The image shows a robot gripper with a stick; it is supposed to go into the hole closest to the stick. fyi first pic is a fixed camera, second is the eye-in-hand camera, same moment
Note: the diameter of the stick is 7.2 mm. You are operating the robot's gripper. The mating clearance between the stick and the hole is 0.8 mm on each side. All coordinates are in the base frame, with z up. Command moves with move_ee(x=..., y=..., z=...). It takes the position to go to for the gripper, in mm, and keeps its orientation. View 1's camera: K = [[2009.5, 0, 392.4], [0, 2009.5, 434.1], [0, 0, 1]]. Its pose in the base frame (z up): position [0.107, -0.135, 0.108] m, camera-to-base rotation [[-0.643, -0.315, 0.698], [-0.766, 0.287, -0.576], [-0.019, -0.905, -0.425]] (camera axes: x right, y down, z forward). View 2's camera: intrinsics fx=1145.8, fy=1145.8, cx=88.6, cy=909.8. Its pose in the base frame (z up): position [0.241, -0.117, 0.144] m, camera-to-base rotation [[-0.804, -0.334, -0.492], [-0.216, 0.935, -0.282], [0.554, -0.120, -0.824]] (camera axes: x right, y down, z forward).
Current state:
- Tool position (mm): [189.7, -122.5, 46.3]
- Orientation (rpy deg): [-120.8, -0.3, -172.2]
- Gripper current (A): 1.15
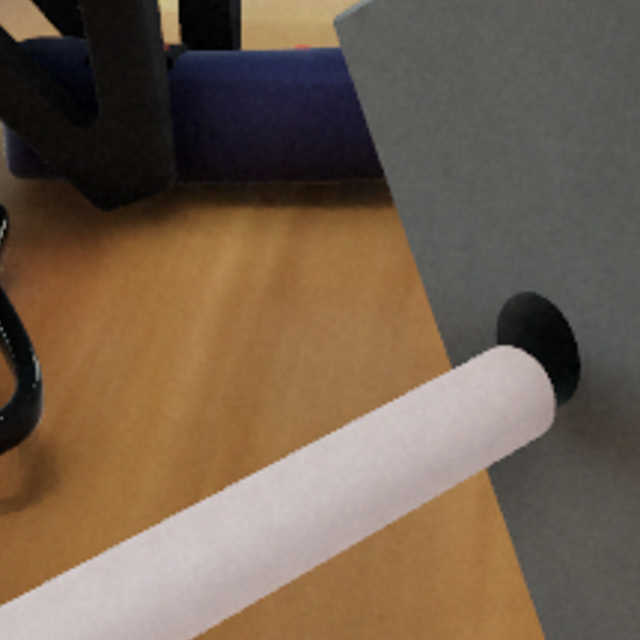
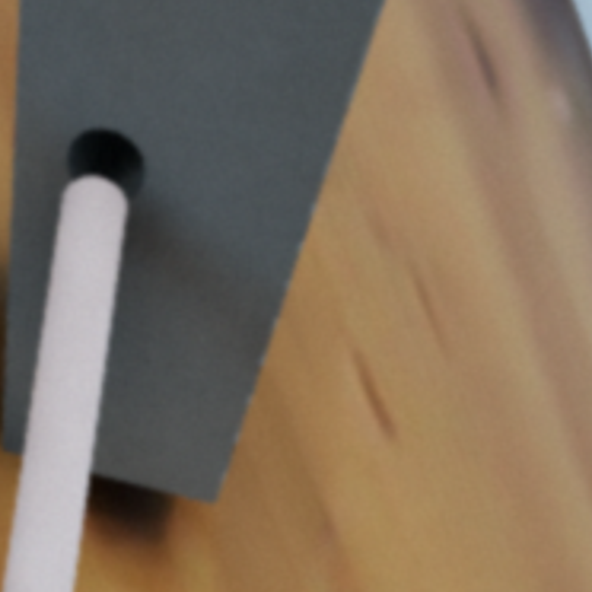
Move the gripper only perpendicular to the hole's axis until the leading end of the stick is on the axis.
move_ee(x=190.4, y=-122.5, z=48.5)
